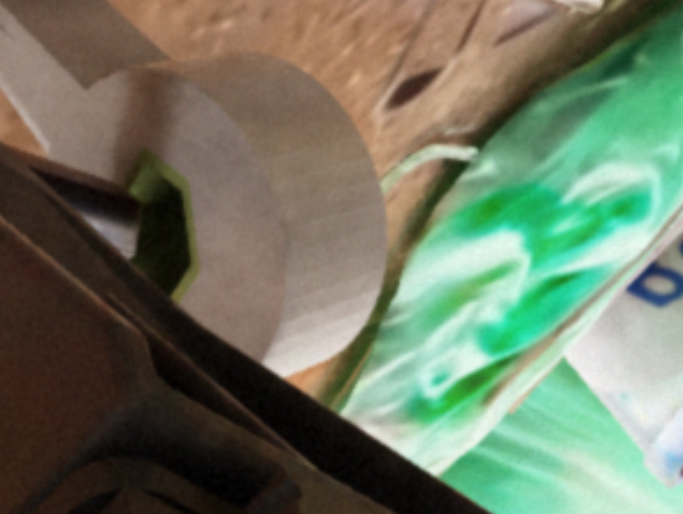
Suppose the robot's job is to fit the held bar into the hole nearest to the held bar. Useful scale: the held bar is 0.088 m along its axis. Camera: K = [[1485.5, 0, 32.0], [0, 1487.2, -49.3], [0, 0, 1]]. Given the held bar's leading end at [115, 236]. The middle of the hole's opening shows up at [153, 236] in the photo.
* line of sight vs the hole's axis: 46°
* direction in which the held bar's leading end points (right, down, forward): [0.68, 0.30, 0.67]
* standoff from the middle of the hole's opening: 2 mm
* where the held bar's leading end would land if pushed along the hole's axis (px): [128, 233]
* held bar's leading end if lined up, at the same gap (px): [141, 239]
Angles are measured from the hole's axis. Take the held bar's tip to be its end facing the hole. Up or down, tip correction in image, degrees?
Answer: Up 19°
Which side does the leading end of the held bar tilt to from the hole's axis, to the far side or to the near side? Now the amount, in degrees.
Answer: far side, 10°
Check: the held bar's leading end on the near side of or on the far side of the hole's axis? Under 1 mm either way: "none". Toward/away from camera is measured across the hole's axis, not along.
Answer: far side
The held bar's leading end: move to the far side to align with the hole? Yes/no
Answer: no
